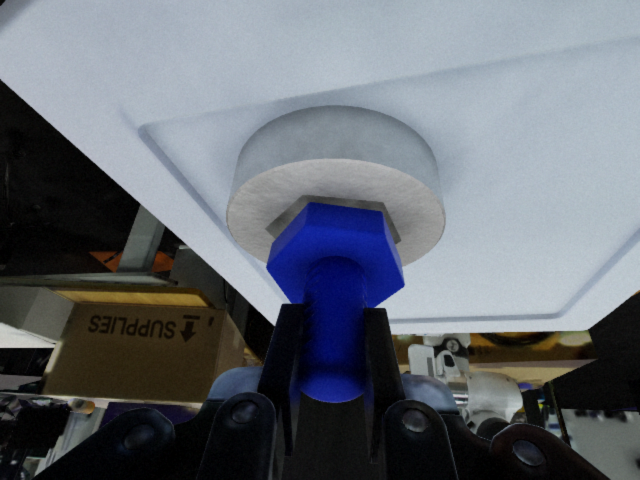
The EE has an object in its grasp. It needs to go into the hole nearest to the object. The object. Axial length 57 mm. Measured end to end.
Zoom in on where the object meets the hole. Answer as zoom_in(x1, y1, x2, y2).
zoom_in(160, 150, 480, 470)
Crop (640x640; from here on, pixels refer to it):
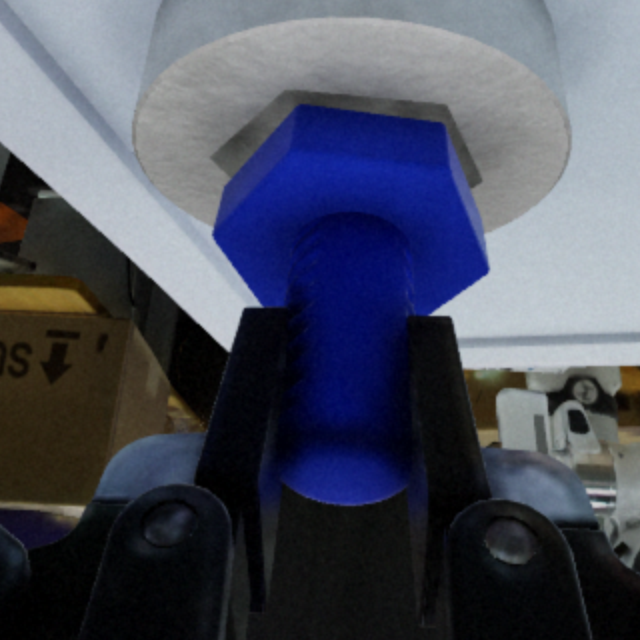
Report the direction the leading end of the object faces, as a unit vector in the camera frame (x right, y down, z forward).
[0.07, -0.65, 0.76]
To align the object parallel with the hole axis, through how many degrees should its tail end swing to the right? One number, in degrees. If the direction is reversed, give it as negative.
1
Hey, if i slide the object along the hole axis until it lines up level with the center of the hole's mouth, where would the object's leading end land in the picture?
[354, 163]
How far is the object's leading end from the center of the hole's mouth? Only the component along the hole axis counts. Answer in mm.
9.5 mm
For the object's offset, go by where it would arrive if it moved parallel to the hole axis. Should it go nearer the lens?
No
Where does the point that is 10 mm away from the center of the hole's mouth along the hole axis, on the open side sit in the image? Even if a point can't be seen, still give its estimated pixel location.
[346, 212]
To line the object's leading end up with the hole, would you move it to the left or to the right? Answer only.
Left
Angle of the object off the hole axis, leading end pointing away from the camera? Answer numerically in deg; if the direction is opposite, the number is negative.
19
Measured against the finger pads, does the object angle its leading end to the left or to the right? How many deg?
1° right
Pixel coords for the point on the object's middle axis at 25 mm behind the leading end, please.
[349, 301]
